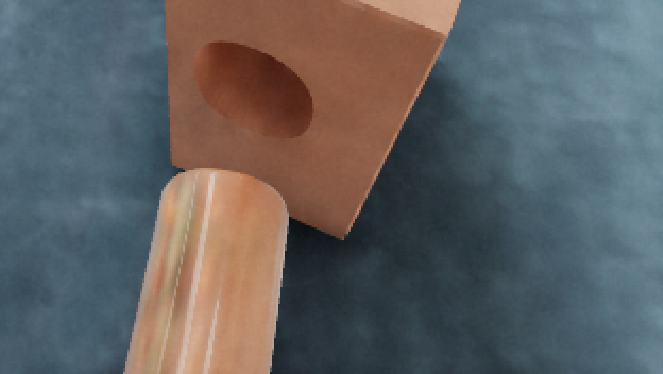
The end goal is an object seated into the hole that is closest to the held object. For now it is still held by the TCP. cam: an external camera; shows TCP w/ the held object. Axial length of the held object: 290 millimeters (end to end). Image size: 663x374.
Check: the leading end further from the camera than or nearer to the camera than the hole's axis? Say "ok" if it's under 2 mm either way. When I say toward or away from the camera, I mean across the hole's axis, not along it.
Further

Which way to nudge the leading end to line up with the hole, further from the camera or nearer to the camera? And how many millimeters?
Nearer, 3.2 mm

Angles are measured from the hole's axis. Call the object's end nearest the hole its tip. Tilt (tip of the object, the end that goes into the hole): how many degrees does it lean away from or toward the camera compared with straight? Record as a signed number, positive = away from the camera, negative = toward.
6.2°

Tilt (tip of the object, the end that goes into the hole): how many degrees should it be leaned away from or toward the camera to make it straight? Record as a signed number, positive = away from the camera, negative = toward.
-6.2°

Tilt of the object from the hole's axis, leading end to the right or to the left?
Left

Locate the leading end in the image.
(225, 203)

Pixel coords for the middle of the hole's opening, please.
(252, 93)

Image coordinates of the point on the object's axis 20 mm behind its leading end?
(205, 326)

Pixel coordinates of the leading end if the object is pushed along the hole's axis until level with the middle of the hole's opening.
(268, 109)
